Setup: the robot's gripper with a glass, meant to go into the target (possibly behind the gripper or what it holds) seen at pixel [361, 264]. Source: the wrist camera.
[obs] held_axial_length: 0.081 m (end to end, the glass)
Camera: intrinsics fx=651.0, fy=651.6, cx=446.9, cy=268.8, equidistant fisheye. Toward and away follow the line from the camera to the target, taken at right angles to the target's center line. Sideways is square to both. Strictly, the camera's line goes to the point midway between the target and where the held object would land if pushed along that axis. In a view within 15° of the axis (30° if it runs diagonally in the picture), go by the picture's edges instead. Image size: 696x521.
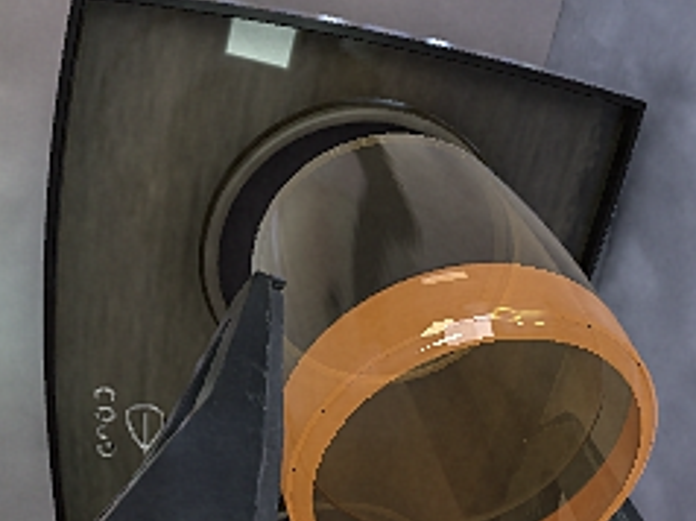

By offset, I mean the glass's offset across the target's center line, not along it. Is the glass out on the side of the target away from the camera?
No

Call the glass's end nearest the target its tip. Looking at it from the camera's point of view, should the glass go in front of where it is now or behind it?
behind

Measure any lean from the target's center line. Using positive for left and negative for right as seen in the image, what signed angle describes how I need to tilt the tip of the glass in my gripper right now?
3°

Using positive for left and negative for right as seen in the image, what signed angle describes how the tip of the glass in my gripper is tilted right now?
-3°

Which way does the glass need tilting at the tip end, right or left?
Left

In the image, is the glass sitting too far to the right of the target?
Yes

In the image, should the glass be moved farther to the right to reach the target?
No
